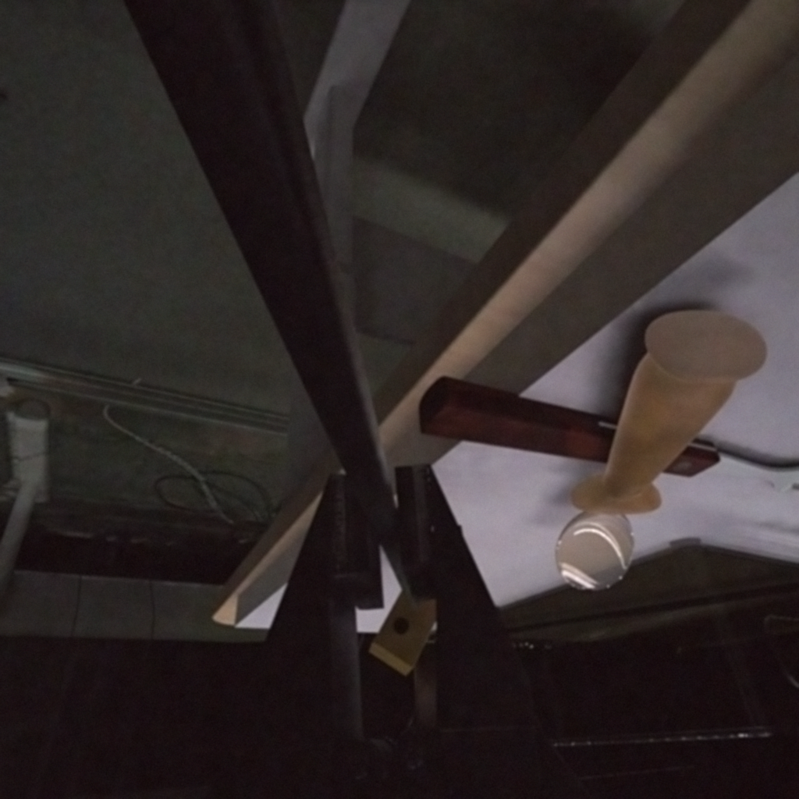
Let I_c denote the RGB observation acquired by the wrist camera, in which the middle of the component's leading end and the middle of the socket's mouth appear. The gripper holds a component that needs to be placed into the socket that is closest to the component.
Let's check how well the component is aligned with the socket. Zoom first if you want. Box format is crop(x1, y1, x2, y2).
crop(350, 560, 450, 660)
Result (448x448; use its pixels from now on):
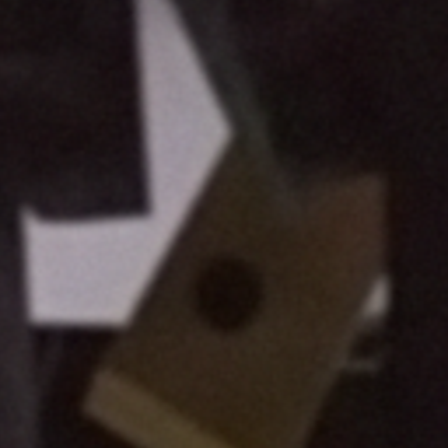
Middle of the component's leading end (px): (289, 206)
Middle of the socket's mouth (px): (228, 293)
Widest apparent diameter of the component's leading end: 45 px
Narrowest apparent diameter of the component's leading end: 42 px
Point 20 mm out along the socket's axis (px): (254, 244)
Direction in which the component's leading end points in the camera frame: [0.07, 0.48, 0.87]
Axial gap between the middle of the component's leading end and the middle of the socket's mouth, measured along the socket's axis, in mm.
Unclear when looking along the axis: about 0 to 20 mm. A side view would settle it.
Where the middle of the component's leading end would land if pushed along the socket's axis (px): (287, 210)
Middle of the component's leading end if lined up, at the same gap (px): (230, 289)
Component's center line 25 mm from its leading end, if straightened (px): (329, 136)
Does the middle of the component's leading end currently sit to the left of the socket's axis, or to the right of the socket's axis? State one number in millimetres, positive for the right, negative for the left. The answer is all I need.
5.5
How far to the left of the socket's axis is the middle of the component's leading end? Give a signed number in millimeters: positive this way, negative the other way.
-5.5
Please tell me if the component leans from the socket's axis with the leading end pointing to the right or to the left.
Right
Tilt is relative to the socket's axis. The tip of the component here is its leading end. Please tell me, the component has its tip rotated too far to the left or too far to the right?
Too far to the right.
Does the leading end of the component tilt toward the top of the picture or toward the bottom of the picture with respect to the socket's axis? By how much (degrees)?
5.6° up
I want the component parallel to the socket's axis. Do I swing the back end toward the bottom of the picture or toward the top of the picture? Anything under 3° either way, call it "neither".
Up
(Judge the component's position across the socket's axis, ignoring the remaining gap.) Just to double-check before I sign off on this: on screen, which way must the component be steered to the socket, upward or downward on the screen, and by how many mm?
Downward, 7.2 mm
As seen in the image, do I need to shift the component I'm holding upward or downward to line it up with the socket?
downward
